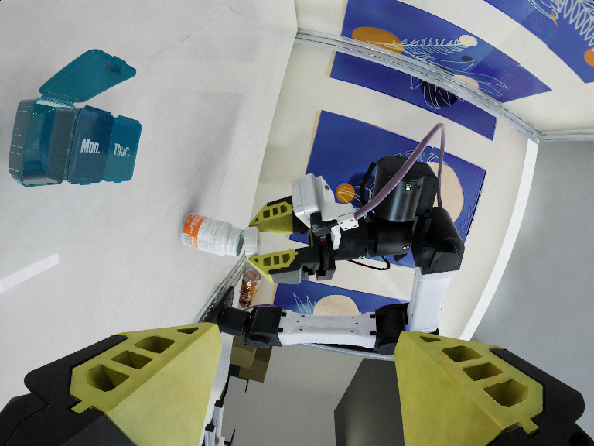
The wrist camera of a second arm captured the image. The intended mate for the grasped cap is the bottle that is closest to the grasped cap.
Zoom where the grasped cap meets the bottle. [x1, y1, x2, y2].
[210, 190, 310, 290]
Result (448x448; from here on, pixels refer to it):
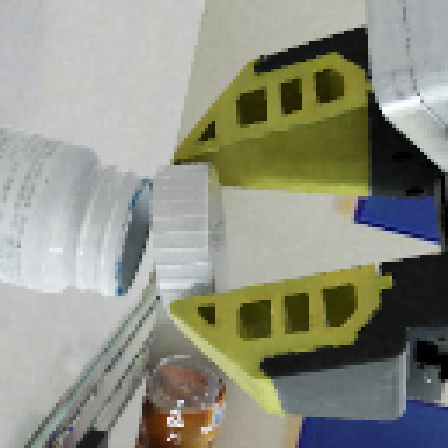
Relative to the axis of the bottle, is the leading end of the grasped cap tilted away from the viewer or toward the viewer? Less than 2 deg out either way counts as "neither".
neither
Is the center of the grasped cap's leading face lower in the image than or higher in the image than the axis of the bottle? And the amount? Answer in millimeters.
Higher, 1.3 mm
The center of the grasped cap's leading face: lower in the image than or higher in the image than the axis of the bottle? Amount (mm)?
Higher, 1.3 mm
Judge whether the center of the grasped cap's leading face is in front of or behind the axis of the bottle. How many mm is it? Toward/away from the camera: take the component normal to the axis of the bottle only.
Unclear from this view: somewhere between 19.0 mm in front and 2.0 mm behind. I'd look again from closer, or from another side.
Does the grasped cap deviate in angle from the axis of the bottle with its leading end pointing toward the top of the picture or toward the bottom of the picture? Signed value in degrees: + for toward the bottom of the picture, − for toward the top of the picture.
18
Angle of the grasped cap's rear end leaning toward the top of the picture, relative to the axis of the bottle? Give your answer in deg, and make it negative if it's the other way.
18
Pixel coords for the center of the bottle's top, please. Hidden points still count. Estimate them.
[137, 238]
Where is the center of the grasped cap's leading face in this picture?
[165, 240]
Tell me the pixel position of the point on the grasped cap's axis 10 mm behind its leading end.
[200, 238]
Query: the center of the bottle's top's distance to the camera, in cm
32.5 cm
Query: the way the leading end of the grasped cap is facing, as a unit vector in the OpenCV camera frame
[-1.00, 0.07, -0.03]
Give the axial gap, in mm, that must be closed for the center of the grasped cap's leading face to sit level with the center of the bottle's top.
8.1 mm
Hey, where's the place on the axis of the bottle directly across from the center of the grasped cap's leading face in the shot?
[164, 245]
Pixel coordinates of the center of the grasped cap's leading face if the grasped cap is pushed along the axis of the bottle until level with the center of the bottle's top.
[137, 233]
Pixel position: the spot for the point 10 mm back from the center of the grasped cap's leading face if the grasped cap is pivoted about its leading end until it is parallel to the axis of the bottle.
[199, 249]
